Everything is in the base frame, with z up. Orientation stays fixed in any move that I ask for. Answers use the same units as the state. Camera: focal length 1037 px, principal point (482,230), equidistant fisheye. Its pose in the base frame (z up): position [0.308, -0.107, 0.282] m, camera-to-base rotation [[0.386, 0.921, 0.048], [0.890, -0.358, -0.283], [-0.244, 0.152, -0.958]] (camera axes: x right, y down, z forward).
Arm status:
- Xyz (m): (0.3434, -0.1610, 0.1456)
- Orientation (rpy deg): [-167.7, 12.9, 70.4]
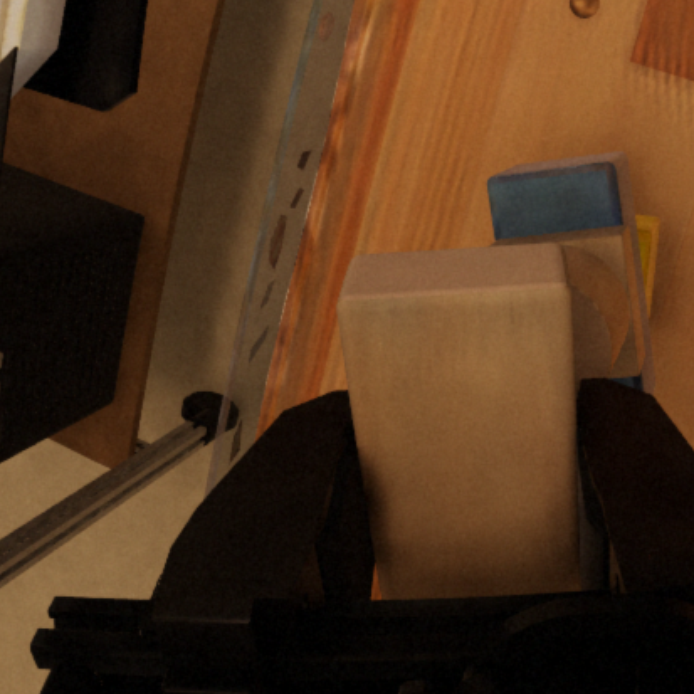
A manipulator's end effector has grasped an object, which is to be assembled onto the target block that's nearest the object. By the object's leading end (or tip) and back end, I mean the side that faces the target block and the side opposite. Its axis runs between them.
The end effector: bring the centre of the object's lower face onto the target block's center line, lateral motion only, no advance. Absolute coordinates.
(0.3413, -0.1593, 0.1456)

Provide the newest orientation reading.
[-167.7, 12.9, 70.4]
